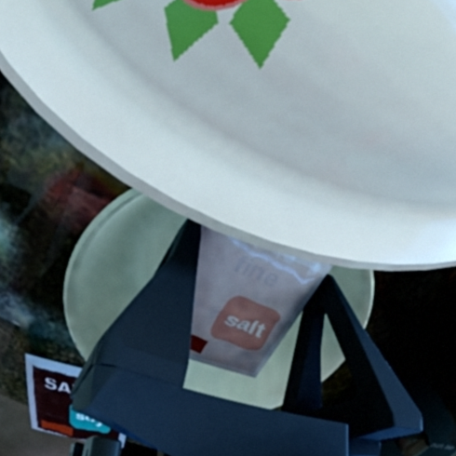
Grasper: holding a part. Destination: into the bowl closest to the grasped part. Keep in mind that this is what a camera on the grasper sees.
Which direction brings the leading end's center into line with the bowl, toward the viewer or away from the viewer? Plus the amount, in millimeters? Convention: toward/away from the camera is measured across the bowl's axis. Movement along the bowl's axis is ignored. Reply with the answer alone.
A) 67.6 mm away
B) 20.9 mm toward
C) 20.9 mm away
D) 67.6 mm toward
C
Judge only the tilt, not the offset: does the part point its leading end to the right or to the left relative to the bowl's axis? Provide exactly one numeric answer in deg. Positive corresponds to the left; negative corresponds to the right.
+4
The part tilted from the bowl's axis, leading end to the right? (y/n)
No
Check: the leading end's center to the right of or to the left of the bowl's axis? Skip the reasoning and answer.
Right
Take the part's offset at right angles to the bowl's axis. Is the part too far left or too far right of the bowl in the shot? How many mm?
Right, 5.7 mm
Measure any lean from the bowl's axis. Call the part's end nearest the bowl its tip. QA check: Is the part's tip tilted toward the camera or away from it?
The tip is tilted 4° away from the camera.
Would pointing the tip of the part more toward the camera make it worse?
No
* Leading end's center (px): [232, 304]
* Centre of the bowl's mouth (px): [222, 325]
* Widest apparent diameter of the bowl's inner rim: 300 px
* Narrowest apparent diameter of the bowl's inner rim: 241 px
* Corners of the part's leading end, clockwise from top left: [202, 203], [332, 266], [255, 378], [134, 341]
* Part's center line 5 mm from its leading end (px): [234, 311]
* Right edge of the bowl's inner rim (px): [368, 303]
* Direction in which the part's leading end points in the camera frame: [-0.23, -0.46, 0.86]
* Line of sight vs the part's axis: 34°
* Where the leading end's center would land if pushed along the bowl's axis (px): [229, 289]
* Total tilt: 5°
